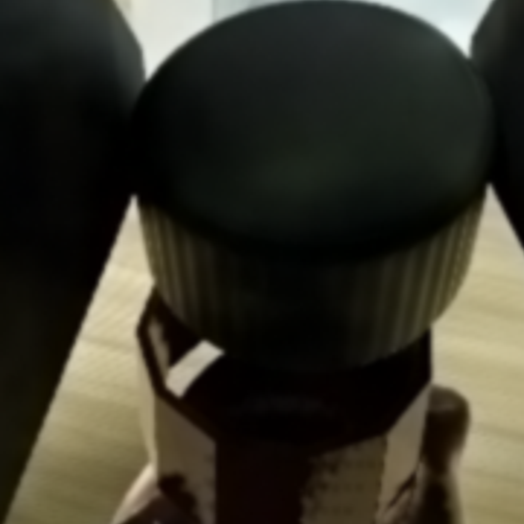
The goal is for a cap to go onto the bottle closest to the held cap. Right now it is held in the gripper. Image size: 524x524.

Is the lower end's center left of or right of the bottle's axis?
right
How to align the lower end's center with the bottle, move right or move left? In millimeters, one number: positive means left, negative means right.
1.9
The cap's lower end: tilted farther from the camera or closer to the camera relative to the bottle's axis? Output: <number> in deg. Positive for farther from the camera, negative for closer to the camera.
16
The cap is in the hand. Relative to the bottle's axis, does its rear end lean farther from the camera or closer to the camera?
closer
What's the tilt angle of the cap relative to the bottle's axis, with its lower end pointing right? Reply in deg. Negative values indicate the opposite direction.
3
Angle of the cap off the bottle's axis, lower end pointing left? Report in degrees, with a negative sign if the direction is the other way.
-3
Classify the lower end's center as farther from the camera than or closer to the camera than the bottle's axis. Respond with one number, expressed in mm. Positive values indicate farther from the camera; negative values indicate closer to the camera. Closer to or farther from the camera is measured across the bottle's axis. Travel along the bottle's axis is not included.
7.8
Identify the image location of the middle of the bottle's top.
(284, 322)
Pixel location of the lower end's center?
(308, 215)
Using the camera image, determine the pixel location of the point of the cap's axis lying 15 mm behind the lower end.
(307, 131)
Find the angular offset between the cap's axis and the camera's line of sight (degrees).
35
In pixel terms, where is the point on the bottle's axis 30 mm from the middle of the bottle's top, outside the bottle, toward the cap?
(297, 99)
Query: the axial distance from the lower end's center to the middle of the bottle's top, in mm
9.3
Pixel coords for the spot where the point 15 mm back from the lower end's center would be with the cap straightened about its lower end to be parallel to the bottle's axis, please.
(315, 107)
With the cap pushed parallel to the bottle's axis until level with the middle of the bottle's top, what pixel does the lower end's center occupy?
(304, 275)
